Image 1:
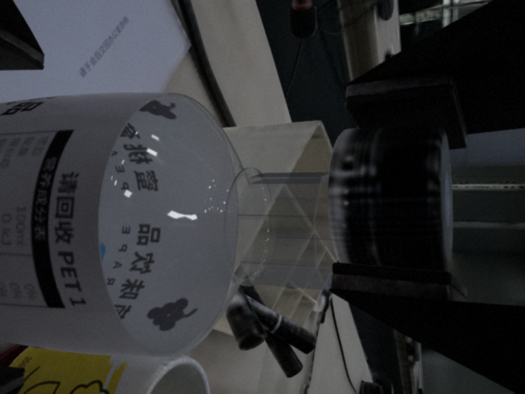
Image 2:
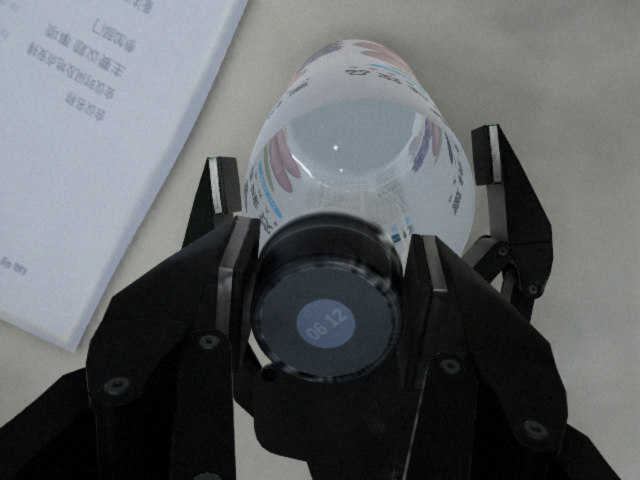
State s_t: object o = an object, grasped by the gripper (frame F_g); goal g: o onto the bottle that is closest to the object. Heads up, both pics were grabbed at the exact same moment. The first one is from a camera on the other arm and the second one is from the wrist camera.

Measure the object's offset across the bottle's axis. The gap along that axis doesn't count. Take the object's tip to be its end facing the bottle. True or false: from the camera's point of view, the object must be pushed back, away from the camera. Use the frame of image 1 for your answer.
False
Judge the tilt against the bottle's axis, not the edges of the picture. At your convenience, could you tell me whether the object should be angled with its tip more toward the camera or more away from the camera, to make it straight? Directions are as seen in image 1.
Toward
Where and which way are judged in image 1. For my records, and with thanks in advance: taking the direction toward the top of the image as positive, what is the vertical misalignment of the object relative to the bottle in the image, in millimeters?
+6 mm
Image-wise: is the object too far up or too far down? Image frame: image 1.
Too far up
